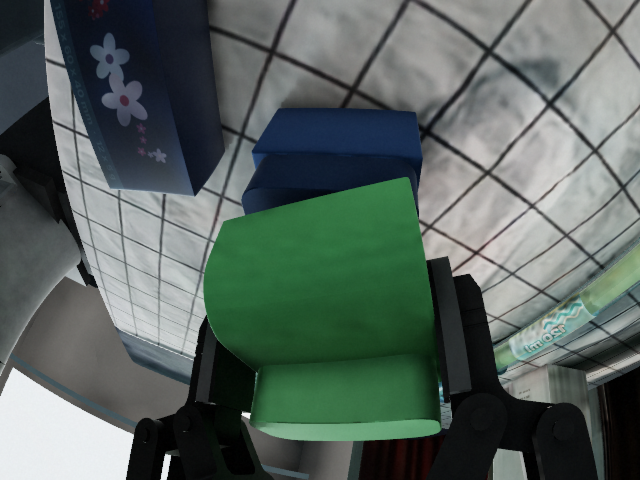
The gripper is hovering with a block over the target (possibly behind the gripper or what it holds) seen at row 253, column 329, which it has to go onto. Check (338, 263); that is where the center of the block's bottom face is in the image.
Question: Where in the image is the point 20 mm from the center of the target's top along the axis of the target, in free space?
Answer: (320, 298)
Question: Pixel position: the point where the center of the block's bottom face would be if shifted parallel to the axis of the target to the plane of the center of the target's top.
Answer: (339, 255)
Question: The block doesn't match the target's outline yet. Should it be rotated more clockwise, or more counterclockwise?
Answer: It should be rotated more clockwise.
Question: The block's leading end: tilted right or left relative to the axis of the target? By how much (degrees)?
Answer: Left, 5°
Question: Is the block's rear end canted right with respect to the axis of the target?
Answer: Yes
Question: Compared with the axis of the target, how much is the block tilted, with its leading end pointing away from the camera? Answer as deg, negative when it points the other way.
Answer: 3
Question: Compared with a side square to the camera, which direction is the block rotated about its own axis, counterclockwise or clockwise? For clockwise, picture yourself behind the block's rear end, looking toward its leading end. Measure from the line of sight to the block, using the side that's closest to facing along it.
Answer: Counterclockwise
